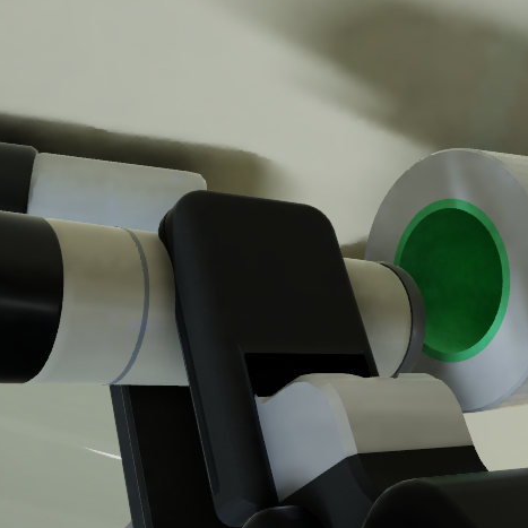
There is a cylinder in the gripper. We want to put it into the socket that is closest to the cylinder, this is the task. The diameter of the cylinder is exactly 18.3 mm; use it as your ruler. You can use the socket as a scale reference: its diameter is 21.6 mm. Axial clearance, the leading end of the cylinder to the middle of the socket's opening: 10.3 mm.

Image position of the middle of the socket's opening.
(447, 280)
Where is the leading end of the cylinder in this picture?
(383, 326)
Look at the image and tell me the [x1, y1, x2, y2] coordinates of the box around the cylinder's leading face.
[344, 262, 427, 390]
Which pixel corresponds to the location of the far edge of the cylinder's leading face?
(344, 326)
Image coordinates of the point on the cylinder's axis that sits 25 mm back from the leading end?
(235, 314)
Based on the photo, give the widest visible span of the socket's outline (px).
145 px
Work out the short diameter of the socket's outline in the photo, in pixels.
104 px
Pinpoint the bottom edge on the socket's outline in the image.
(449, 353)
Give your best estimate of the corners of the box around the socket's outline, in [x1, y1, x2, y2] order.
[398, 208, 502, 353]
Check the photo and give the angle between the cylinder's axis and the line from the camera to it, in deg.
48.8 degrees
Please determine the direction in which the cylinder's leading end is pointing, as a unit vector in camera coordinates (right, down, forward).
[0.76, 0.10, 0.65]
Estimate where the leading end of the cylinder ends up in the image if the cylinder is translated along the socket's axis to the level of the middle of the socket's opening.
(434, 323)
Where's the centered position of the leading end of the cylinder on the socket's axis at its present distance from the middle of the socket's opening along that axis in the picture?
(396, 280)
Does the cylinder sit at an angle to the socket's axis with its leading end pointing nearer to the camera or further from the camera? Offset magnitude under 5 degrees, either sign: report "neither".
neither
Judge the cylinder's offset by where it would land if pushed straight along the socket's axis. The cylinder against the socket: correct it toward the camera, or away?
toward the camera
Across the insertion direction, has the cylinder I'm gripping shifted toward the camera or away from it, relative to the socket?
It has shifted away from the camera.
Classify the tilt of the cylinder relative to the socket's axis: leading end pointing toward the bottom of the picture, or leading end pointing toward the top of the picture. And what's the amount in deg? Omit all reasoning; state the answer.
down, 5.2 degrees
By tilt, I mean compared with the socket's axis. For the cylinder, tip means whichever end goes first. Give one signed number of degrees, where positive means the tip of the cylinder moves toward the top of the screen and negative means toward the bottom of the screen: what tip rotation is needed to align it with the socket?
5.2
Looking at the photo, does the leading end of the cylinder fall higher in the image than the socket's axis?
no
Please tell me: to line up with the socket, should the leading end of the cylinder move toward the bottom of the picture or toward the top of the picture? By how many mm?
up, 6.5 mm
